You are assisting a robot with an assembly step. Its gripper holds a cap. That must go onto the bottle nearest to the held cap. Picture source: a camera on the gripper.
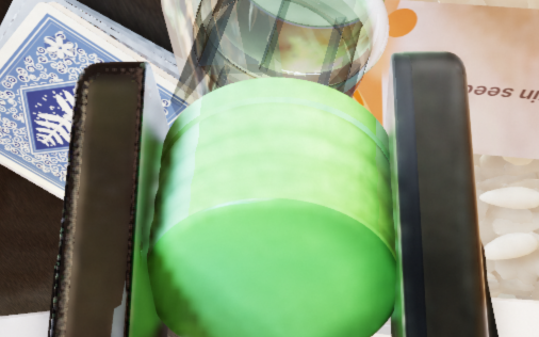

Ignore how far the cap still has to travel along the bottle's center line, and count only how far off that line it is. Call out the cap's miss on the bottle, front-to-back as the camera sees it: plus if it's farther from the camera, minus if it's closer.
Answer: -3.9 mm
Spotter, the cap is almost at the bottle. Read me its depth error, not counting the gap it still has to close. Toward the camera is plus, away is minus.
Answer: +3.9 mm
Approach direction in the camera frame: [0.20, -0.74, 0.64]
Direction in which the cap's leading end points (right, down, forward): [0.00, -0.67, 0.74]
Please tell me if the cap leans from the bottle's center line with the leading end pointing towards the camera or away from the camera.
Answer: Away
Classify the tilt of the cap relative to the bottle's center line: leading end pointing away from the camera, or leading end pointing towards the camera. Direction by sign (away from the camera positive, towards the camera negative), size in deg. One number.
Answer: 10
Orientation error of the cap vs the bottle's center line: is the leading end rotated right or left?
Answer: Left
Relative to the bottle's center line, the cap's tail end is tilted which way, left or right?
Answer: Right
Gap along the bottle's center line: 8.1 mm
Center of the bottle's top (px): [255, 123]
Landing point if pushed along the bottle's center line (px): [294, 112]
